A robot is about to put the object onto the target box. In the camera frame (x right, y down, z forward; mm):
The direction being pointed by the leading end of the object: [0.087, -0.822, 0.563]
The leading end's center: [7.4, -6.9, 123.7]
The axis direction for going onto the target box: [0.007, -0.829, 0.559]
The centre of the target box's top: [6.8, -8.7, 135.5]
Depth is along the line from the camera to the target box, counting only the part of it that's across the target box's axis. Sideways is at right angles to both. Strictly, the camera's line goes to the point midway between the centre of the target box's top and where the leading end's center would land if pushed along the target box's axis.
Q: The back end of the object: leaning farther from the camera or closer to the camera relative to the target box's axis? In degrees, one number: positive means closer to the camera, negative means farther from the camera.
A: +1
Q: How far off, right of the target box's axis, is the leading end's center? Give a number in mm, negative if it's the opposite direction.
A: +1.2
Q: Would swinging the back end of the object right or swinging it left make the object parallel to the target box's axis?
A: Right
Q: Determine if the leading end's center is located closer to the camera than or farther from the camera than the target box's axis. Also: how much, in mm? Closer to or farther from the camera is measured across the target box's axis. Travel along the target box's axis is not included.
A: Closer, 8.7 mm
